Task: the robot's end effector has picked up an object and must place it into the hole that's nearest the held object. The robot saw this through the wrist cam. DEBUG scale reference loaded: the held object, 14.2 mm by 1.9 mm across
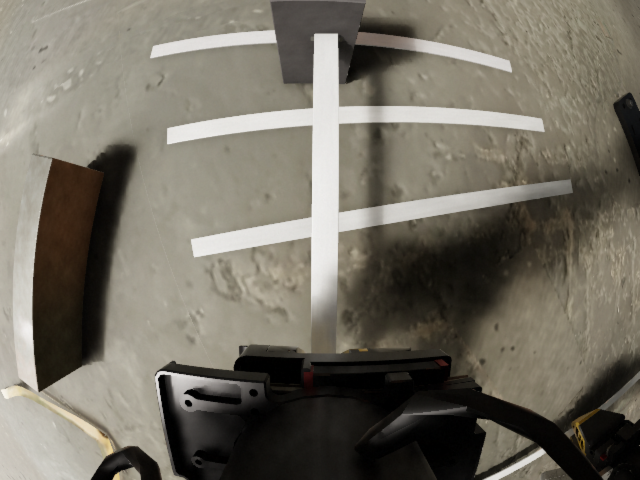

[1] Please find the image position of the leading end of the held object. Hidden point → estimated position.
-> (326, 34)
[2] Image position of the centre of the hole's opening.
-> (326, 39)
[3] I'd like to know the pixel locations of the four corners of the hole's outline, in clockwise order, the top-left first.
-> (313, 36), (340, 37), (339, 41), (313, 40)
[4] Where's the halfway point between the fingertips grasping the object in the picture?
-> (323, 366)
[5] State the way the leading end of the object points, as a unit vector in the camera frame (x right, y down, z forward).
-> [0.01, -1.00, -0.08]
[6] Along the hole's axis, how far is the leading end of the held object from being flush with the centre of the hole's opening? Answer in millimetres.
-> 0.6 mm
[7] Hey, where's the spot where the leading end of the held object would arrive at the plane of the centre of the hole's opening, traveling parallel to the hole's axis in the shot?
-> (326, 33)
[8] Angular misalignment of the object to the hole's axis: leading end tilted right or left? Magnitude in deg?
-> right, 1 deg
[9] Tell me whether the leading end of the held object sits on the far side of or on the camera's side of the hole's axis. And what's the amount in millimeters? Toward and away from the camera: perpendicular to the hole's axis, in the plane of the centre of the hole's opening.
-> camera's side, 5.7 mm
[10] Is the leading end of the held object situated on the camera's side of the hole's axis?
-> yes
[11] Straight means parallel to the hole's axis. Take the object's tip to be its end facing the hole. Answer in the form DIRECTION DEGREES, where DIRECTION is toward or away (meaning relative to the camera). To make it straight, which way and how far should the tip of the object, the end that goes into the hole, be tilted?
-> away 3
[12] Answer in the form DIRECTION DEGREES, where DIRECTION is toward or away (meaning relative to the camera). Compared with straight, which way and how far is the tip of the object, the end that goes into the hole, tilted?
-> toward 3
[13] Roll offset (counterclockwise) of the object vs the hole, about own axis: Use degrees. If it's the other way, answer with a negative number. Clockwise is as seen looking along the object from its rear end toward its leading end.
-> 4
